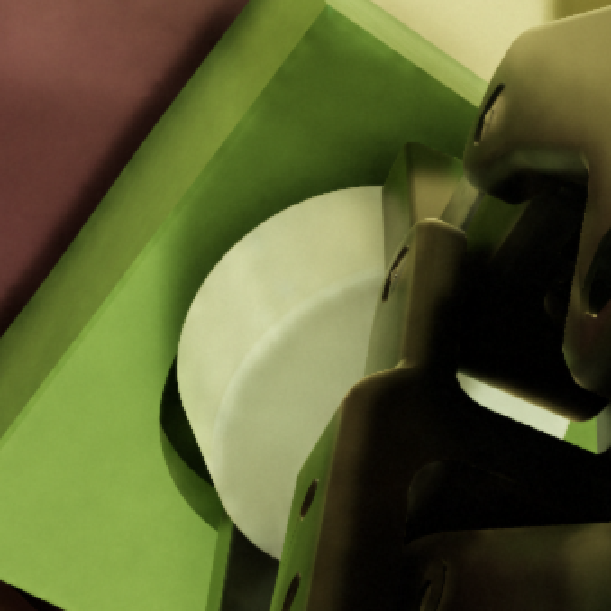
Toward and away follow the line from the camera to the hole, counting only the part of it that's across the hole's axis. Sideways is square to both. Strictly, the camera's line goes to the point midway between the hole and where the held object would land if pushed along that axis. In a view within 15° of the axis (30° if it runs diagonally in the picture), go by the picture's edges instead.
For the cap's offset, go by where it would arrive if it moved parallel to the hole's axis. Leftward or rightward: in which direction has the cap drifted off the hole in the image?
Rightward
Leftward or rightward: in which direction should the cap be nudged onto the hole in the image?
Leftward
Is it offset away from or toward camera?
Toward
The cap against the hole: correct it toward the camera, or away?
away
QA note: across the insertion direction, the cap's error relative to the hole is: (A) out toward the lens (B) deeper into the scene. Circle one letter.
A
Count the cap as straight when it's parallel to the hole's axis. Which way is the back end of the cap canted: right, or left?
It's canted right.
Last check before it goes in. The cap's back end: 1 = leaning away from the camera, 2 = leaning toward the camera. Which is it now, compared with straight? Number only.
1
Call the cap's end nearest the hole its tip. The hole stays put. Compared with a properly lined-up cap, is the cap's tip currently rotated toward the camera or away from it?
The tip is rotated 5° toward the camera.
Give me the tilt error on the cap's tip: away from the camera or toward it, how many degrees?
Toward the camera, 5°
